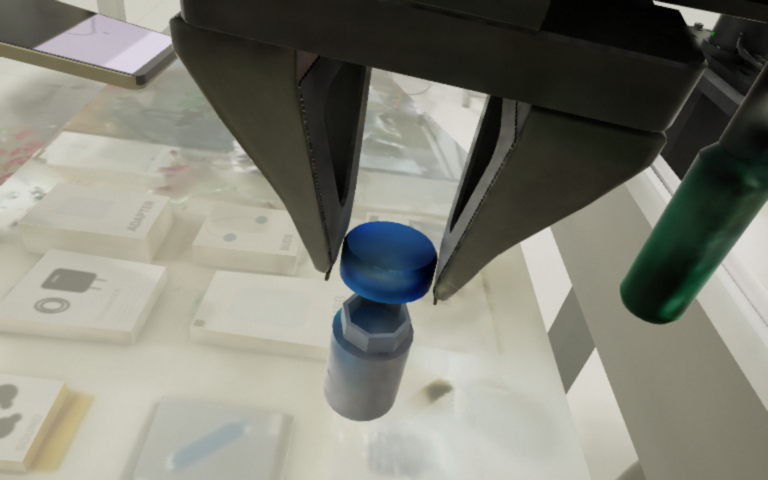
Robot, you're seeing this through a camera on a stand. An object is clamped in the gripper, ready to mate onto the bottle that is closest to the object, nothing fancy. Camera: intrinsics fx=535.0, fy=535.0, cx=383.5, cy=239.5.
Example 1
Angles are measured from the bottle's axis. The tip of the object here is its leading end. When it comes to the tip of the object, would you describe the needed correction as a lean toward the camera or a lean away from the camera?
Away

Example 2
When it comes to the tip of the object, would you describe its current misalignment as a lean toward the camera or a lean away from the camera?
Toward

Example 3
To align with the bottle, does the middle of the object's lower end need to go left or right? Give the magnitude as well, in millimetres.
0 mm
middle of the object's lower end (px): [385, 273]
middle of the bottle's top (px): [376, 311]
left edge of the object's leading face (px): [340, 264]
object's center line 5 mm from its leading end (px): [388, 259]
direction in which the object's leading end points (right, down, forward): [-0.15, 0.84, 0.53]
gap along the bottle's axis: 15 mm
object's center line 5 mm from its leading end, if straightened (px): [388, 260]
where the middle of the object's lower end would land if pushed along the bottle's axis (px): [377, 311]
